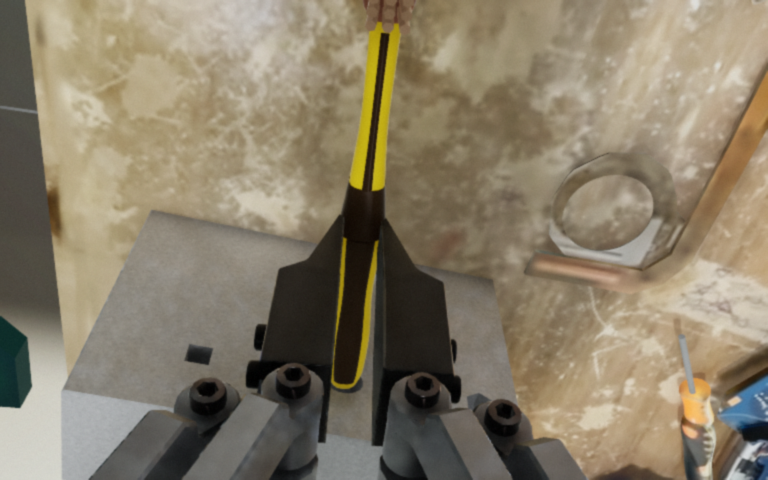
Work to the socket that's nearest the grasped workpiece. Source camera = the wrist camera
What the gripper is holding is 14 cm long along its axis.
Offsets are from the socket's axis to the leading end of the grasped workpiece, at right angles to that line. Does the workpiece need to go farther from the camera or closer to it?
Farther from the camera, by 3.5 mm.
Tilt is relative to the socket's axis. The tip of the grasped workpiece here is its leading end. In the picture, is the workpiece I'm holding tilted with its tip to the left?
No
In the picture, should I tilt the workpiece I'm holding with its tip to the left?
Yes
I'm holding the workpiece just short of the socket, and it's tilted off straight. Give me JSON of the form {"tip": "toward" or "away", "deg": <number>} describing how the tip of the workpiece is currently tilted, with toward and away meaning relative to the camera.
{"tip": "away", "deg": 9}
